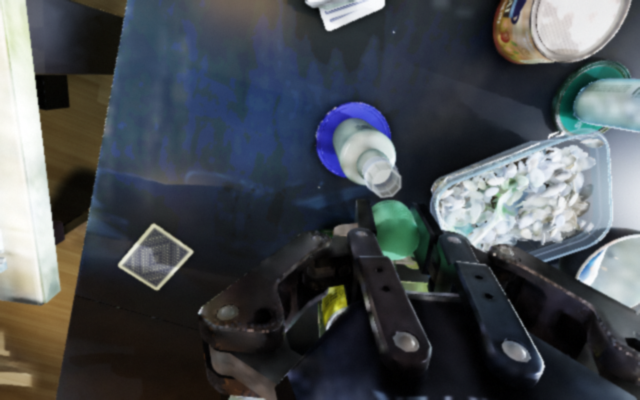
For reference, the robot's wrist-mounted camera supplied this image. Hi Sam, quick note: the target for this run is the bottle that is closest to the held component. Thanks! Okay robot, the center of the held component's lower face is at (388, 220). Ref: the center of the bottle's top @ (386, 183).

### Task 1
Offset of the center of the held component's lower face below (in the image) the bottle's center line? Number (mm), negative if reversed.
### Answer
9.0
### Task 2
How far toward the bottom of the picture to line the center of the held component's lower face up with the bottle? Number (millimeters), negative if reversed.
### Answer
-9.0
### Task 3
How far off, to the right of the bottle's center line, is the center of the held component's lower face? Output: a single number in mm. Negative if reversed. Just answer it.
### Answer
-7.2
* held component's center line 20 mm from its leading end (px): (394, 239)
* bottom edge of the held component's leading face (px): (386, 239)
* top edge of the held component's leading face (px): (390, 199)
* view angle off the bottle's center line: 24°
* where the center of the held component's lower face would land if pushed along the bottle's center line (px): (374, 196)
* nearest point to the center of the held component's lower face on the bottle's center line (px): (402, 205)
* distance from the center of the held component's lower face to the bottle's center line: 11.5 mm
